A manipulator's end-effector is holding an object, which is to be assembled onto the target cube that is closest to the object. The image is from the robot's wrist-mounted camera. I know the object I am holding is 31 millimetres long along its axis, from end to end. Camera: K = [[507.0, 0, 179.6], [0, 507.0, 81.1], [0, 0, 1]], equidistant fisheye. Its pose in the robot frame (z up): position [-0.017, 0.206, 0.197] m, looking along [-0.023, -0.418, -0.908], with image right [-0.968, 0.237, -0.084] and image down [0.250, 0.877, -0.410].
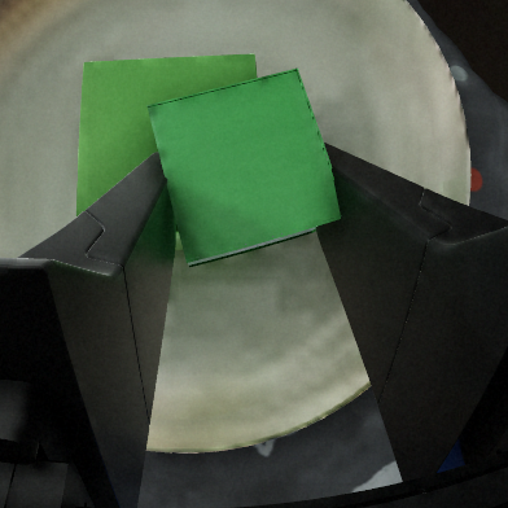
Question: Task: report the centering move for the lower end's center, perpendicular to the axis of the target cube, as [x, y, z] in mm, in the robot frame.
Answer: [12.9, -18.7, 0.0]
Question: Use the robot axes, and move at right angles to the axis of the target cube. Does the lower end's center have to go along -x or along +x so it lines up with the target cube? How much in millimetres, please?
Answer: +x, 12.9 mm
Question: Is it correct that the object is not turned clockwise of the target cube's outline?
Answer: Yes
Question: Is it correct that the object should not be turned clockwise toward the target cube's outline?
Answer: No
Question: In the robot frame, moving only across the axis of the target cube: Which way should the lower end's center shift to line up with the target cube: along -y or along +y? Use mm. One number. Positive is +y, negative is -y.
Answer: -18.7
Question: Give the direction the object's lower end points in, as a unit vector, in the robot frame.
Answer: [0.04, -0.04, -1.00]
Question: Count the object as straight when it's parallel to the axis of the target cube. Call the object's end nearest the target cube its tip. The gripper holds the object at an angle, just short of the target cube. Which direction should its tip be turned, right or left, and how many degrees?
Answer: Right, 2.9 degrees
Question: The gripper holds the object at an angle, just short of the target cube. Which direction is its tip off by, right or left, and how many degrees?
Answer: Left, 2.9 degrees
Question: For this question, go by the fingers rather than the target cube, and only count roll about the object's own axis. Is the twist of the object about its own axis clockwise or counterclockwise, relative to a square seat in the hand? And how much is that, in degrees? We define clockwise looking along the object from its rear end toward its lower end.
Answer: counterclockwise, 12.0°
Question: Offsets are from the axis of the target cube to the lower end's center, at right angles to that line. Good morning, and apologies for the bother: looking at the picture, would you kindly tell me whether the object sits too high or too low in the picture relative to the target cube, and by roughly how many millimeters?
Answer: Too low, by 15.1 mm
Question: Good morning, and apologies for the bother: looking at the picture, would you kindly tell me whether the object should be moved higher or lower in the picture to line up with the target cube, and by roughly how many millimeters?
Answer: Higher, by 15.1 mm
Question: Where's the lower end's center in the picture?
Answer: (235, 190)
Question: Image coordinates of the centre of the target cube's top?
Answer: (168, 140)
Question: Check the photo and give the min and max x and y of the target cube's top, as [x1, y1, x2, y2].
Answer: [73, 52, 268, 233]
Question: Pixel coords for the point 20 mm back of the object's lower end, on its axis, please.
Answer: (242, 172)
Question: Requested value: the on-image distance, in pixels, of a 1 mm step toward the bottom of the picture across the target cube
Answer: 3.6
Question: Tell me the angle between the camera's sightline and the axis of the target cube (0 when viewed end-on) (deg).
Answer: 18.7°
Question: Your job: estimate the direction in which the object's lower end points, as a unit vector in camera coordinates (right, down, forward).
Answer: [0.03, 0.38, 0.92]
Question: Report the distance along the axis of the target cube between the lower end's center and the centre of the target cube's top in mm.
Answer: 5.4 mm
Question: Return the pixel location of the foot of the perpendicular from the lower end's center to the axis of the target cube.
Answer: (166, 133)
